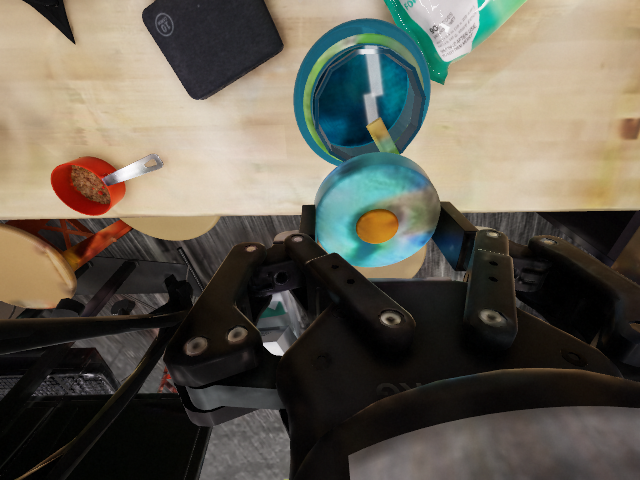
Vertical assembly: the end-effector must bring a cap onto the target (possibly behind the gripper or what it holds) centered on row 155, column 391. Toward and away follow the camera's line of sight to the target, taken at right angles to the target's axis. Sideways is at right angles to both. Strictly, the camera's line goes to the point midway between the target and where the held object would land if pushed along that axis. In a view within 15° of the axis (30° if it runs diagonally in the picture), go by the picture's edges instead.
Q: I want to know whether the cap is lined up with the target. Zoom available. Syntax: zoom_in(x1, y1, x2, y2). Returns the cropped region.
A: zoom_in(250, 50, 490, 290)
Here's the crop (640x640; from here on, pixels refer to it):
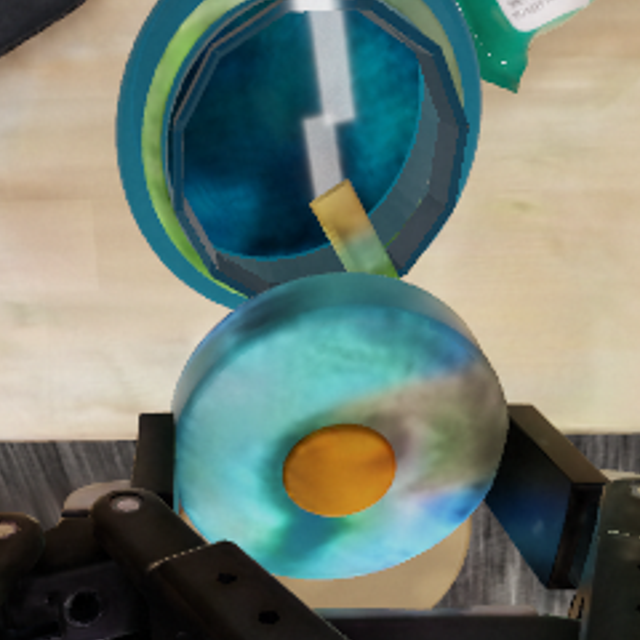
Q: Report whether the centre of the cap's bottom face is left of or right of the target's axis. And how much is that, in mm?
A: Left, 22.4 mm
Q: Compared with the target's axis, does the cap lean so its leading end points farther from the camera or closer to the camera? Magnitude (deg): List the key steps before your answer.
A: Leading end at [326, 421]
20 mm back along its center line: [341, 475]
If it were straight, that would be at [341, 467]
The difference has a component of 7.7 px farther from the camera
At about 4.23 px/mm, that's 7.7 / 4.23 = 1.8 mm
Its tail end leans asin(1.8 / 20) = 5° that way, so its leading end points closer to the camera
Answer: Closer, 5°
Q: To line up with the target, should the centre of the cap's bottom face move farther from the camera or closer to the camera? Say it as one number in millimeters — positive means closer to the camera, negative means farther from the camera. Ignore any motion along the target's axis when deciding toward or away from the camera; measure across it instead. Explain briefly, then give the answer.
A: Leading end at [326, 421], target at [378, 282]
Gap along the axis ≈ 17.2 mm
Pushed straight on, it lands at [315, 388]
Its miss has a component of 66.4 px farther from the camera
Scale that way ≈ 4.0 px/mm
Offset = 66.4 / 4.0 = 16.6 mm
Answer: +16.6
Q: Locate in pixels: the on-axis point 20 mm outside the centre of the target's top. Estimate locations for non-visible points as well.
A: [398, 313]
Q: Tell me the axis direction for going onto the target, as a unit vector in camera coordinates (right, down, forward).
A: [0.00, -0.55, 0.83]
